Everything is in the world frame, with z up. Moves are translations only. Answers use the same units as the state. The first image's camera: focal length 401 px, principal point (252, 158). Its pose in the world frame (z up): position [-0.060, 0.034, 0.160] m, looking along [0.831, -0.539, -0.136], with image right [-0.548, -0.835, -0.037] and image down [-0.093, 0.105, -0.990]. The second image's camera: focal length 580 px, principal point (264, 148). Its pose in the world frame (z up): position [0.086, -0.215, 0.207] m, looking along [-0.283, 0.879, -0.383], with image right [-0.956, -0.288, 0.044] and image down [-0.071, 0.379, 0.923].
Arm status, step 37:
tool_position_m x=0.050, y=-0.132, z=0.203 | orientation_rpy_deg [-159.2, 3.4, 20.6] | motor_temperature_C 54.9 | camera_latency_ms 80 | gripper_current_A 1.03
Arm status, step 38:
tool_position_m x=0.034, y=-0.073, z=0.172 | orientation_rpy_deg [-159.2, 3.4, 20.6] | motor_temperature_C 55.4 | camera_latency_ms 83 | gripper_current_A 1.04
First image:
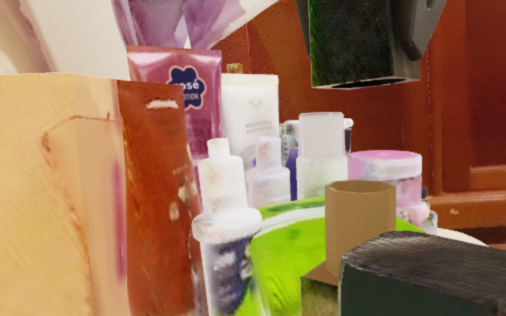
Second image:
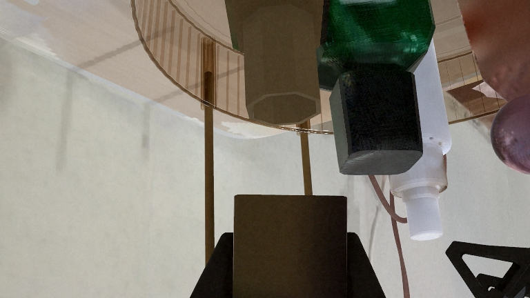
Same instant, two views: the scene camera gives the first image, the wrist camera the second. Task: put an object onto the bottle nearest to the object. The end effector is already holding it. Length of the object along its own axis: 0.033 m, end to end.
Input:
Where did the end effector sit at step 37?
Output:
x=0.050, y=-0.132, z=0.203
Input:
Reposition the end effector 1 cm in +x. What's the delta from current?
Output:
x=0.010, y=0.000, z=0.000
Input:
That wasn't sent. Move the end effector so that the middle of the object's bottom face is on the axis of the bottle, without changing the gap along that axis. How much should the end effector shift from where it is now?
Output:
x=-0.003, y=0.007, z=0.000
